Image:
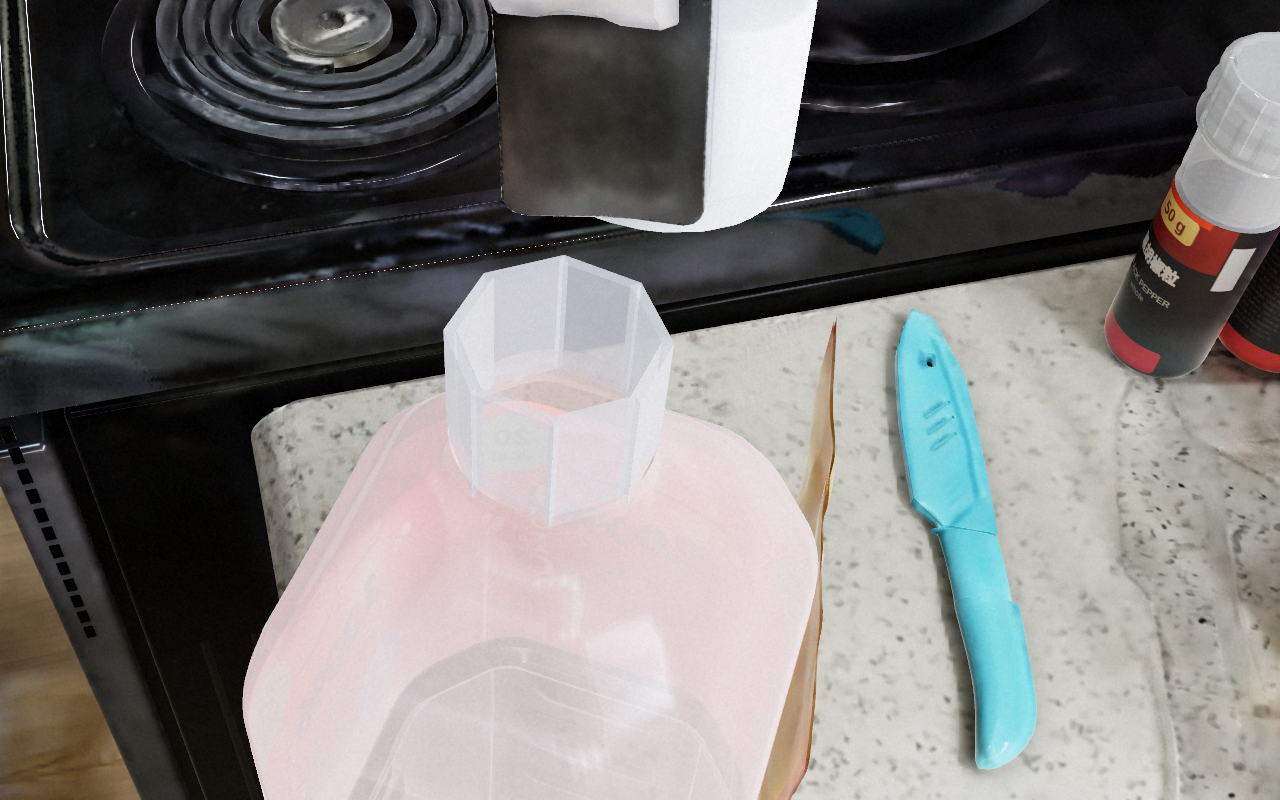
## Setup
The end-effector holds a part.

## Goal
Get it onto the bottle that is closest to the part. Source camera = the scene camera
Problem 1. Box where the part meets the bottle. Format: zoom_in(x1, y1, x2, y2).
zoom_in(350, 0, 900, 550)
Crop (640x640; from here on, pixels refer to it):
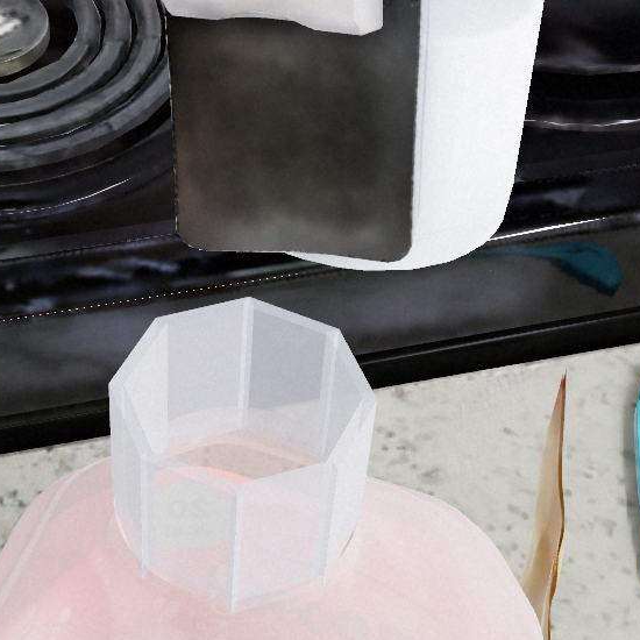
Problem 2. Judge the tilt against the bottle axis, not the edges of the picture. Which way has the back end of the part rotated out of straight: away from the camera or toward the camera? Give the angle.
Away from the camera, 8°
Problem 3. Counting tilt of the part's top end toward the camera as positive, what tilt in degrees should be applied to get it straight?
8°
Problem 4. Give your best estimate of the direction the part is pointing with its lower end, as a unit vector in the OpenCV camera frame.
[-0.15, 0.73, 0.67]
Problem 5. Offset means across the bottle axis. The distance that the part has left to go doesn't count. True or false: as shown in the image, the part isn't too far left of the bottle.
True
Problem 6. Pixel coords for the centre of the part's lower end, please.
(347, 175)
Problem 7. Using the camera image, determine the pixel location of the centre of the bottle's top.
(243, 391)
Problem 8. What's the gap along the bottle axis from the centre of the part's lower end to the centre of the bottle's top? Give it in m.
0.0169 m
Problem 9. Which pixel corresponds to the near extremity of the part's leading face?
(345, 270)
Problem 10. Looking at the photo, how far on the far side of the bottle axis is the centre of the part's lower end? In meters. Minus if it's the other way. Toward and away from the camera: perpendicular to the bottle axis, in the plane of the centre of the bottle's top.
+0.0152
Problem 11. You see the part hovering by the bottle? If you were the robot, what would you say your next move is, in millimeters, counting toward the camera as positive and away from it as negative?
+15.2 mm
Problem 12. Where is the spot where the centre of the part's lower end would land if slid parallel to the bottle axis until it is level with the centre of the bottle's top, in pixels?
(334, 295)
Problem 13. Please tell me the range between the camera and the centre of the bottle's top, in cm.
17.4 cm
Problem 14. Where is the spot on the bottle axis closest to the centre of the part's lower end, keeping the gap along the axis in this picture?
(250, 272)
